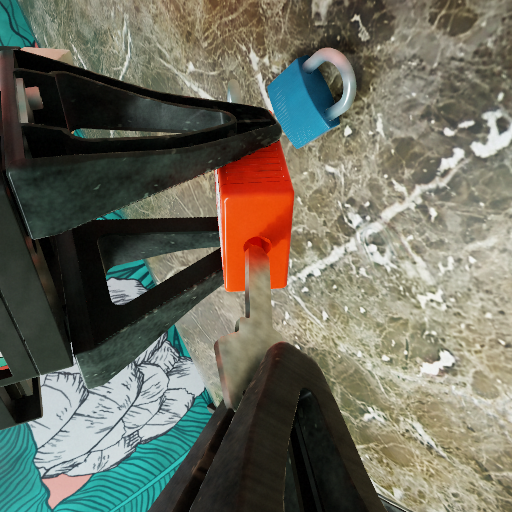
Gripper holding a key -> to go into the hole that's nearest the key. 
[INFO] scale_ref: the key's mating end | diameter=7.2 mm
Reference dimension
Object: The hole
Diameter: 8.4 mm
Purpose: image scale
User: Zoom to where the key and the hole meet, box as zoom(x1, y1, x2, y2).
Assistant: zoom(210, 220, 320, 330)
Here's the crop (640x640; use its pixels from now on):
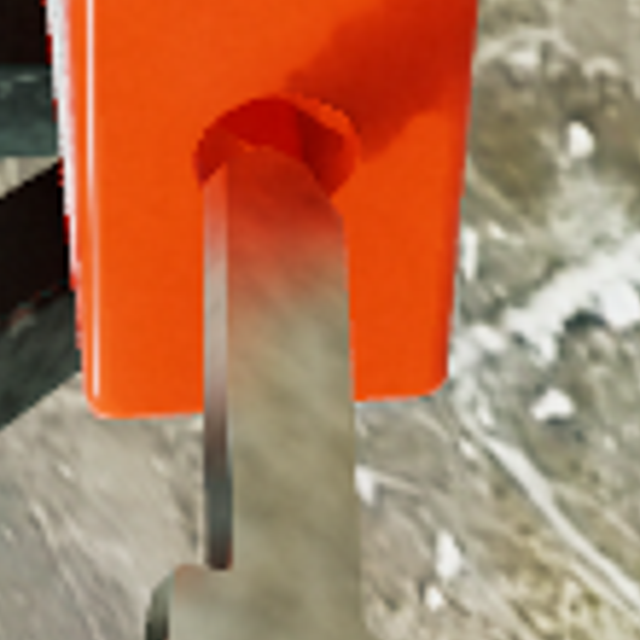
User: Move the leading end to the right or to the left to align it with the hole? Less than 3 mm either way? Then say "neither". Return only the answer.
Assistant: neither
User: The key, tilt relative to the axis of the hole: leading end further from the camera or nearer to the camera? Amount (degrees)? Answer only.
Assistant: 1.8° further
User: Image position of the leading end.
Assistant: (273, 165)
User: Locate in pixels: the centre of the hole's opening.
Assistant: (276, 156)
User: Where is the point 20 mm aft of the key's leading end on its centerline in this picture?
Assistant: (280, 460)
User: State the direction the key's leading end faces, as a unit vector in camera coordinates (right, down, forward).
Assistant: [-0.01, -0.68, 0.73]
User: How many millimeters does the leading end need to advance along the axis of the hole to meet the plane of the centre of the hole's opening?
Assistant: 1 mm
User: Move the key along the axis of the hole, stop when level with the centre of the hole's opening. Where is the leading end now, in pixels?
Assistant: (272, 155)
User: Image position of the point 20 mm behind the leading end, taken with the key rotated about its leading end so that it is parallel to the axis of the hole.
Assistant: (325, 464)
